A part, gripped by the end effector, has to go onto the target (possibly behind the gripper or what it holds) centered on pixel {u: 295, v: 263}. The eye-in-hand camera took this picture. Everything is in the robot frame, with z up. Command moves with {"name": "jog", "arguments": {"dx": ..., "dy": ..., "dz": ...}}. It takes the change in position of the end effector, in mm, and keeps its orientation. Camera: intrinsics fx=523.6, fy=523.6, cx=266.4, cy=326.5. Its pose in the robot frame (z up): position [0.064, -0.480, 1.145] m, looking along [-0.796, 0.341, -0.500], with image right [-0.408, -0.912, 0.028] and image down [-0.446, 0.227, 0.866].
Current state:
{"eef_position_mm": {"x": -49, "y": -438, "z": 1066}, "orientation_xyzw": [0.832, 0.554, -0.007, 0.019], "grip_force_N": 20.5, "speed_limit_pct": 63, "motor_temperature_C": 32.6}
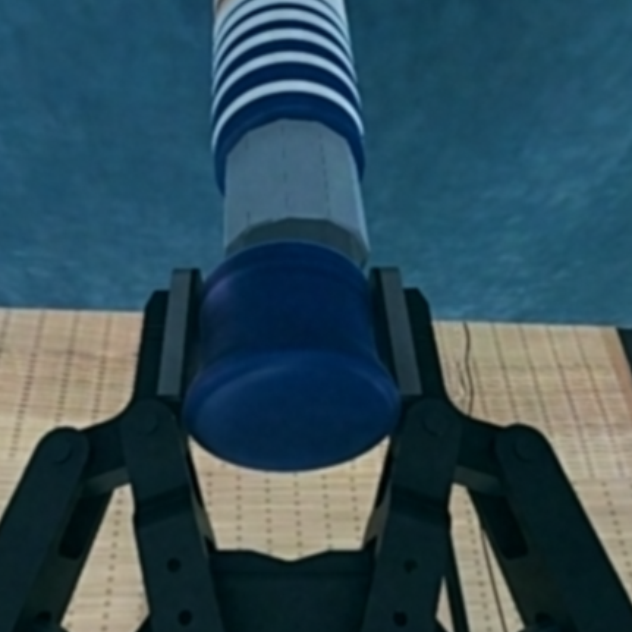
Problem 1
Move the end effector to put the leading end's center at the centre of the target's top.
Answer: {"name": "jog", "arguments": {"dx": 3, "dy": -5, "dz": -12}}
